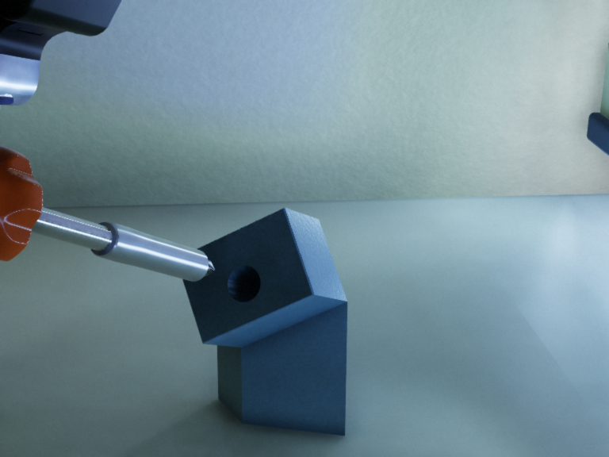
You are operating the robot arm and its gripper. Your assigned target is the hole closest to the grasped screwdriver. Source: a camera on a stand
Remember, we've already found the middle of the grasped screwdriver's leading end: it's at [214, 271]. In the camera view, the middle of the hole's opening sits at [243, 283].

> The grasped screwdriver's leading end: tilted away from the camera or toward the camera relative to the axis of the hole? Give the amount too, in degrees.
4° toward
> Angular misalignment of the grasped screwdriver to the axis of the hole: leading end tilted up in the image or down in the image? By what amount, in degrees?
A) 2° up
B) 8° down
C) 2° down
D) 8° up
C
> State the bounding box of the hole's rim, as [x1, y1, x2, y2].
[227, 265, 260, 302]
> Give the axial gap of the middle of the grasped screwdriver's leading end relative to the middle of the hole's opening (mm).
22
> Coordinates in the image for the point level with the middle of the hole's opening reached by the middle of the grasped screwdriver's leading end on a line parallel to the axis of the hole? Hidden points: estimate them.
[245, 277]
